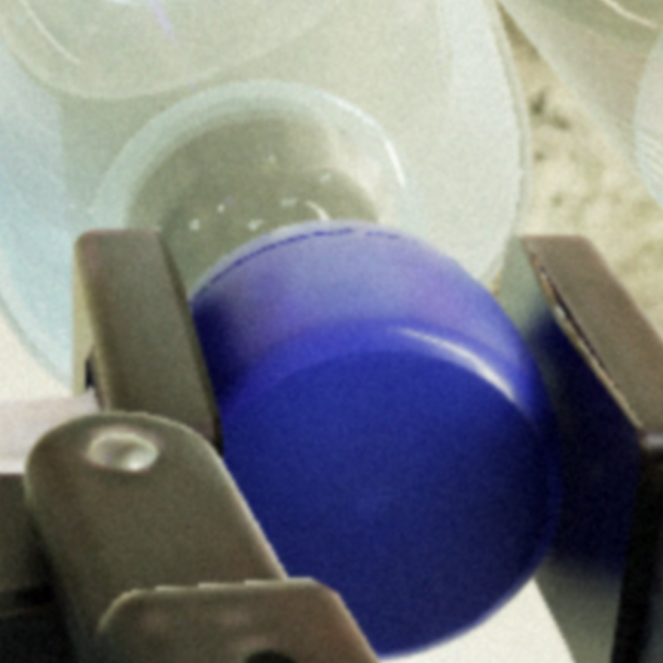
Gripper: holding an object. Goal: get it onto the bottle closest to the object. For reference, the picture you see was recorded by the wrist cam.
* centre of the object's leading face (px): [326, 374]
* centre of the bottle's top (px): [282, 322]

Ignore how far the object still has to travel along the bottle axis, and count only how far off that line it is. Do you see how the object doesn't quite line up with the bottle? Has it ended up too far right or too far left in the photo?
It's ended up too far right.

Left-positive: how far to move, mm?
2.2 mm

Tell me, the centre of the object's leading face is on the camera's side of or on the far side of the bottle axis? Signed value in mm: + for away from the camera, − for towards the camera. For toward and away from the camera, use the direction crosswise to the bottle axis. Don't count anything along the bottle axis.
-2.5

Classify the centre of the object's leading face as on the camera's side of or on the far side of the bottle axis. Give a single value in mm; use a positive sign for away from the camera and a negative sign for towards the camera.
-2.5
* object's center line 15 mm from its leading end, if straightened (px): [355, 463]
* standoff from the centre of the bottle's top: 16.7 mm
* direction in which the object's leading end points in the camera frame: [0.01, -0.41, 0.91]
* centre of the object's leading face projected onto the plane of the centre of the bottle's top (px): [299, 291]
